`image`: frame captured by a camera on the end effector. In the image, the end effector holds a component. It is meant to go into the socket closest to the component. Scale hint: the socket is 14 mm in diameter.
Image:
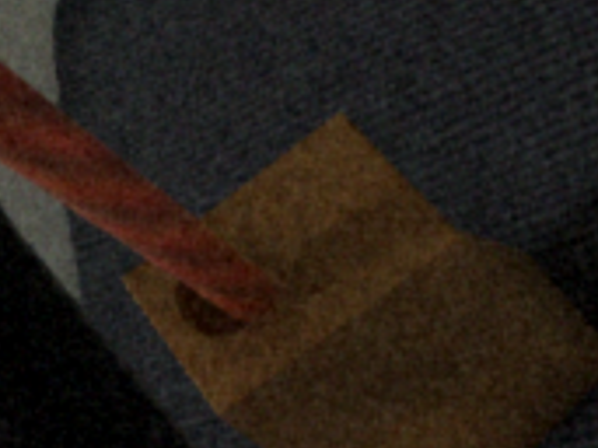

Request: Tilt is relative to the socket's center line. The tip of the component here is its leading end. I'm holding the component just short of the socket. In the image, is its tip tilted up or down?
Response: Up
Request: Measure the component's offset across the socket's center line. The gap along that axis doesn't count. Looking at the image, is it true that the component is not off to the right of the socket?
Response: No
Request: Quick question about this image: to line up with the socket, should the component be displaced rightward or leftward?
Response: It should be displaced leftward.
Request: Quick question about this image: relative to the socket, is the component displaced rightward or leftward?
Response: It's displaced rightward.
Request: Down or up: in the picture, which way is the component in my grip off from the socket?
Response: down
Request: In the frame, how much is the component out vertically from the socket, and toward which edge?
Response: 2.1 mm, toward the bottom edge
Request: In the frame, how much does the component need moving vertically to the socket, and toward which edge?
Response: 2.1 mm, toward the top edge
